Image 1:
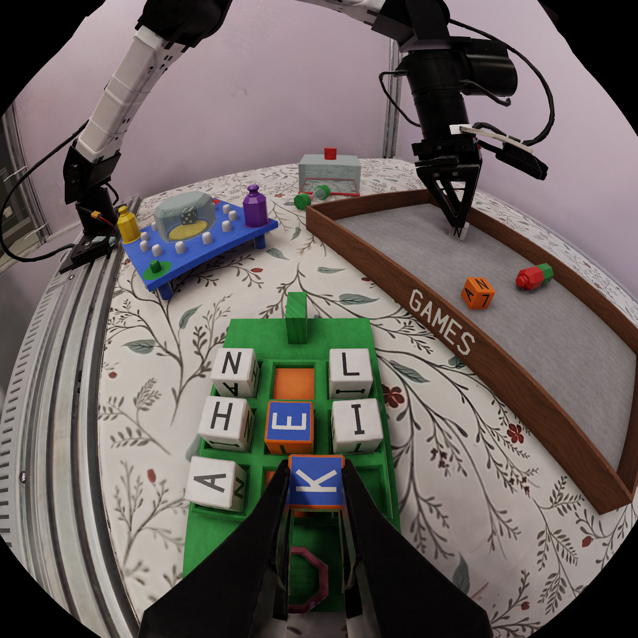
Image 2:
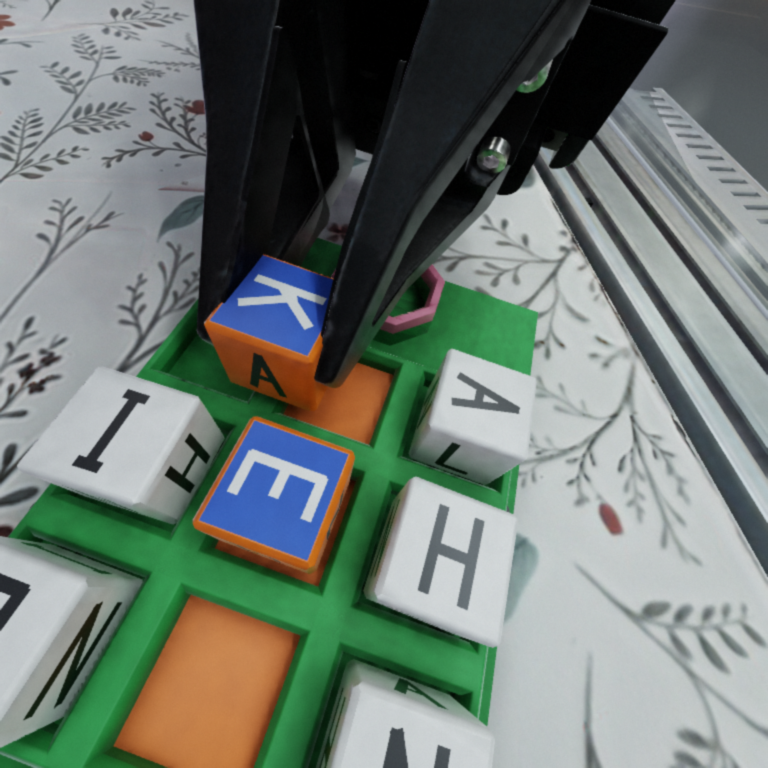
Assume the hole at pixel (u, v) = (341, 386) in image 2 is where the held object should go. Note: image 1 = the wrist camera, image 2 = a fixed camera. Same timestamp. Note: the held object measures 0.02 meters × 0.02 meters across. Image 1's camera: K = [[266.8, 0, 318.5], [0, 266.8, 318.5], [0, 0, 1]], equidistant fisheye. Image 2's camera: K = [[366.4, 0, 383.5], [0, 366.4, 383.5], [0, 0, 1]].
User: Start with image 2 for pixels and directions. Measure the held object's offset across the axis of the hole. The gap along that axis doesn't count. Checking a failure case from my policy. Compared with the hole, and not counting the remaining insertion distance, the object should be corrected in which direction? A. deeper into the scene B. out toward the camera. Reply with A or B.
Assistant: B
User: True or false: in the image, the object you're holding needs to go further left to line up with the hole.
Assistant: False
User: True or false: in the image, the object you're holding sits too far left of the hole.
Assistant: True
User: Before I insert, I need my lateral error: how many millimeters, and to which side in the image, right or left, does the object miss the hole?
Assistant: 11.1 mm, left
